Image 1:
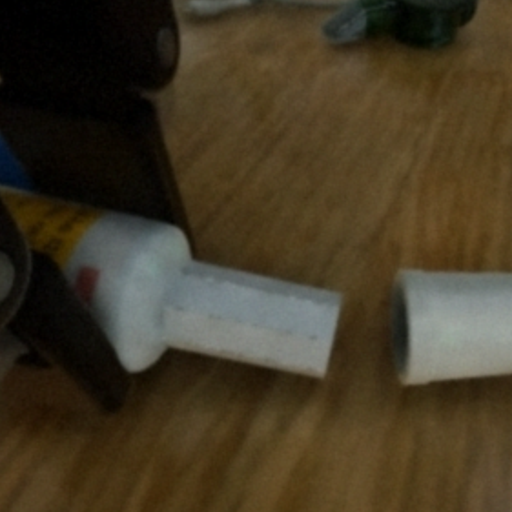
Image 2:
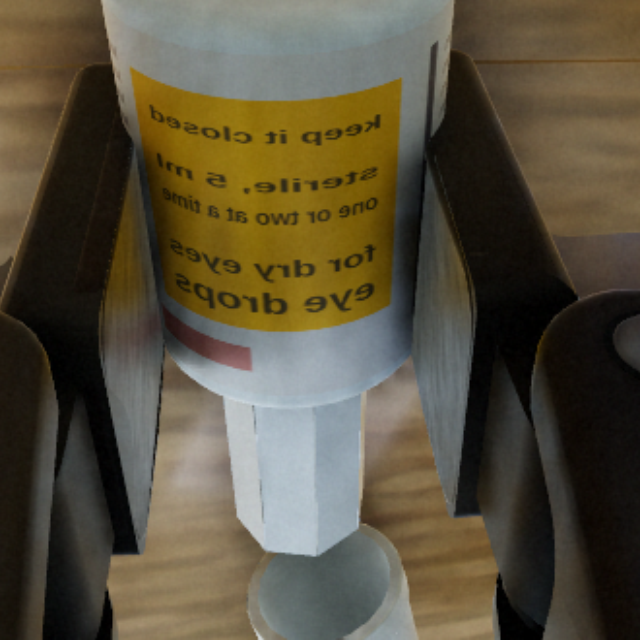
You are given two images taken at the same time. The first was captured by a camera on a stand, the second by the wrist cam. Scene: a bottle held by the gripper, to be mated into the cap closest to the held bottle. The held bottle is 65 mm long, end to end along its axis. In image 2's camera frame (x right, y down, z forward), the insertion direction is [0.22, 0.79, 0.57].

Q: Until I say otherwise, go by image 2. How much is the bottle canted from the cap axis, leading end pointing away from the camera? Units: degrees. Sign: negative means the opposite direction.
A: 9
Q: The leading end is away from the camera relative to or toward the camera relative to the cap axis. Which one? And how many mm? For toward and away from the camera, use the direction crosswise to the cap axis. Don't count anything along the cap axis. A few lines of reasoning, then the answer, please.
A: Image 2: leading end at (301, 501), cap at (323, 582)
Image 1: leading end at (333, 336), cap at (399, 327)
Let g be the gap along the axis, d the offset away from image 2's camera, and s the offset to the right in image 2
s ≈ 0.9 mm
In image 2 it looks 9.3 mm out along the axis: 0.64 g + 0.77 d = 9.3
In image 1 it looks 11.6 mm out along the axis: 0.99 g + 0.12 d + 0.1 s = 11.6
Solving: g = 11.3 mm, d = 2.7 mm
Final answer: away, 2.7 mm
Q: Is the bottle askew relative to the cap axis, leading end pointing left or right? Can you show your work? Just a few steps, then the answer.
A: Leading end at (301, 501)
50 mm back along its center line: (285, 127)
If it were straight, that would be at (154, 115)
The difference has a component of 113.4 px right
At about 11.95 px/mm, that's 113.4 / 11.95 = 9.5 mm
Its tail end leans asin(9.5 / 50) = 11° that way, so its leading end points left
Final answer: left
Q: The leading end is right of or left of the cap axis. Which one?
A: right
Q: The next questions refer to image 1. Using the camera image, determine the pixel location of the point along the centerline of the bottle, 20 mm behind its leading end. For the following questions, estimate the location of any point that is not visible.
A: (218, 311)
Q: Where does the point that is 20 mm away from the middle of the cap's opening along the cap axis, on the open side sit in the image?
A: (280, 331)
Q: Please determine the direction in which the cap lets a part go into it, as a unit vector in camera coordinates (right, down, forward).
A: [0.99, -0.02, 0.12]
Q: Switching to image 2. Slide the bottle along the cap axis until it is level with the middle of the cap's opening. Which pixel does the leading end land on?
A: (324, 562)
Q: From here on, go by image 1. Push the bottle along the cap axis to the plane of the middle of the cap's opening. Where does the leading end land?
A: (397, 333)
